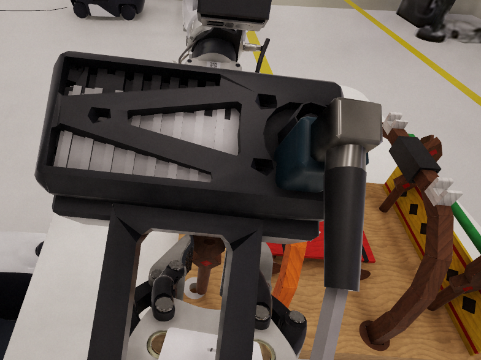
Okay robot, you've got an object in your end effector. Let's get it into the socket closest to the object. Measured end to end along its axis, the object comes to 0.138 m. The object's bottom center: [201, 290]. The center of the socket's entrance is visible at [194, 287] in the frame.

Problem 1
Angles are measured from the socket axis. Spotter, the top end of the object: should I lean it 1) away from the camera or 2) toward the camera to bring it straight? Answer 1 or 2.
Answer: 1

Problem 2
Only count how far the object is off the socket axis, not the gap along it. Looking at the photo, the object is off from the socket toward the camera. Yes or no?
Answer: Yes

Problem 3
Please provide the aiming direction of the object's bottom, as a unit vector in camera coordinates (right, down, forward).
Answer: [-0.06, 0.61, 0.79]

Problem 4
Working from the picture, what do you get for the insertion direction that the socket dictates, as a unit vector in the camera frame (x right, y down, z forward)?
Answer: [-0.06, 0.68, 0.74]

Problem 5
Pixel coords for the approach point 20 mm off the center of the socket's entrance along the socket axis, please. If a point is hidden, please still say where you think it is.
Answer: [195, 278]

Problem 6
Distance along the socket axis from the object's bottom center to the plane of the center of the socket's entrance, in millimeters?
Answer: 6 mm

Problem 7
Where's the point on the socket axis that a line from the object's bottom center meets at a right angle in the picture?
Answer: [195, 285]

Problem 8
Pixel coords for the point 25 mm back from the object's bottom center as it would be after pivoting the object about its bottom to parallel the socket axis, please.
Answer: [202, 278]

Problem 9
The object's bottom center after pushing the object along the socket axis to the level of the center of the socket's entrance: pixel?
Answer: [200, 293]
